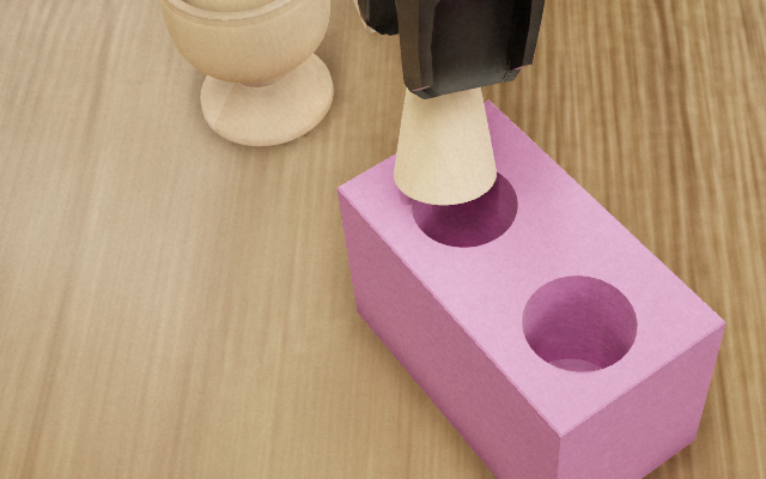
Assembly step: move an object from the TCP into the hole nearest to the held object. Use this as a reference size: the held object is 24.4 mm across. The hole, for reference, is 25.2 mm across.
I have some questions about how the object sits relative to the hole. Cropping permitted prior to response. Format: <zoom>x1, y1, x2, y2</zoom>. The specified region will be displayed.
<zoom>320, 70, 560, 310</zoom>
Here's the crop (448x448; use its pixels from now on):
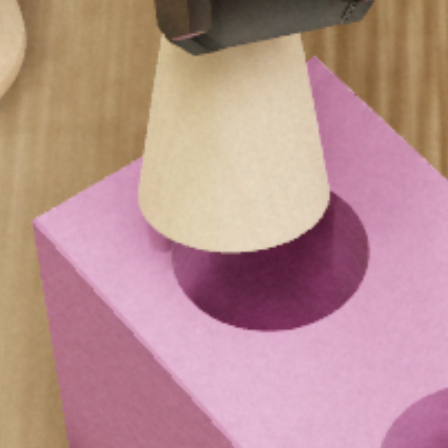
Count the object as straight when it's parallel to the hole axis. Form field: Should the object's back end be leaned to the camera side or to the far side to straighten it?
The back end should be leaned 14° to the camera side.
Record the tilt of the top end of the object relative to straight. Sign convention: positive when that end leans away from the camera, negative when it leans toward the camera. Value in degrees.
14°
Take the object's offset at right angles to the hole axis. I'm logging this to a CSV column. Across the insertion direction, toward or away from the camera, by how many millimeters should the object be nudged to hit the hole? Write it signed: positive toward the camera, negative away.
5.9
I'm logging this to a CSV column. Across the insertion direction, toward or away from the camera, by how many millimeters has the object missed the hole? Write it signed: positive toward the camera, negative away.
-5.9
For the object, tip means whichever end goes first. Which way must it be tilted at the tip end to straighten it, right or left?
right
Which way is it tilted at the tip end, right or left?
left
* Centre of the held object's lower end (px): (233, 195)
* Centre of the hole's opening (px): (270, 251)
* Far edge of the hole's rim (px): (266, 175)
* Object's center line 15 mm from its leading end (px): (231, 97)
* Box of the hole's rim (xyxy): [171, 176, 368, 331]
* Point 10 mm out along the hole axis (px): (268, 201)
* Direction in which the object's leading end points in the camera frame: [0.05, 0.78, 0.63]
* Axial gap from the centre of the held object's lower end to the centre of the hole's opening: 4.4 mm
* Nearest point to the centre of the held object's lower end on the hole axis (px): (269, 230)
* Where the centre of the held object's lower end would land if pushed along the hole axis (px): (234, 217)
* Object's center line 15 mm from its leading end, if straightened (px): (229, 117)
